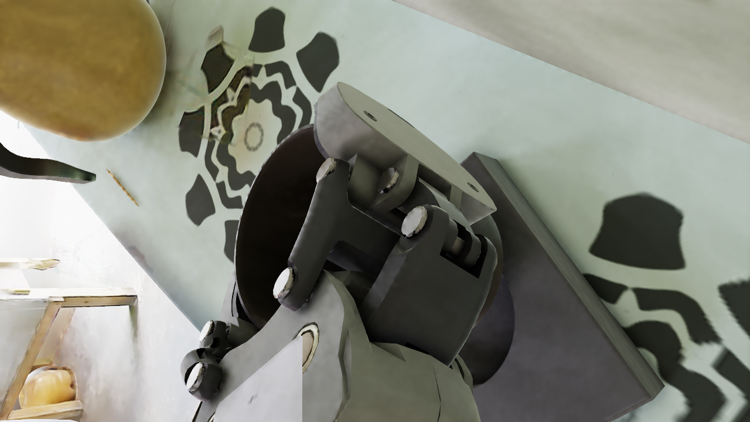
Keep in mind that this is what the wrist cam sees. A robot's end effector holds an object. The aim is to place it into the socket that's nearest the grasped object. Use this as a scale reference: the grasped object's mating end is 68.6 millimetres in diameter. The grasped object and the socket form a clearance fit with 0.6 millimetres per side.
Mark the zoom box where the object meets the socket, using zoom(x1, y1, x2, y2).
zoom(230, 22, 630, 422)
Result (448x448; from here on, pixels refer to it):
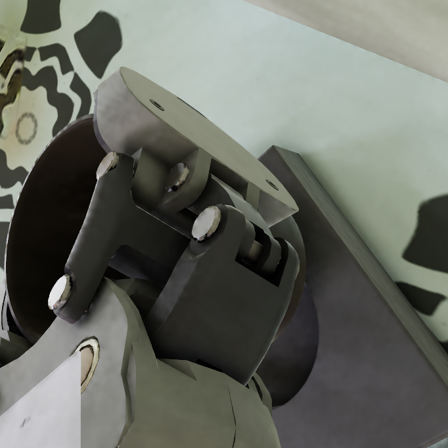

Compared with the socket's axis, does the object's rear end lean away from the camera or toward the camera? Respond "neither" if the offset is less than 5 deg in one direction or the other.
away

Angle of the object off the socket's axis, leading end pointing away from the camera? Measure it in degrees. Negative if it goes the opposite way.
-9.3

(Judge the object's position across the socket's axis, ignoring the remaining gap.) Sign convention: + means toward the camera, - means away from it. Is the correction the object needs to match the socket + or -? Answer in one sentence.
The correction is -.

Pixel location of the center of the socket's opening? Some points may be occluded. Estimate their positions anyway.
(235,325)

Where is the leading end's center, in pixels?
(237,274)

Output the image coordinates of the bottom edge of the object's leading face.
(236,358)

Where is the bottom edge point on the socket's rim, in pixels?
(246,415)

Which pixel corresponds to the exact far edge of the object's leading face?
(179,285)

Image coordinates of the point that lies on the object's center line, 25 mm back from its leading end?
(193,261)

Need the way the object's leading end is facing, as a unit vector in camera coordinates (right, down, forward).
[0.72, 0.25, 0.65]

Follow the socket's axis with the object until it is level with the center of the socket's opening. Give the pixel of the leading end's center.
(249,273)

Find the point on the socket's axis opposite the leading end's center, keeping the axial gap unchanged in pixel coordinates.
(223,327)

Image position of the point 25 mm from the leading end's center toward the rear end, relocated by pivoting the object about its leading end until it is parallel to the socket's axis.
(202,275)
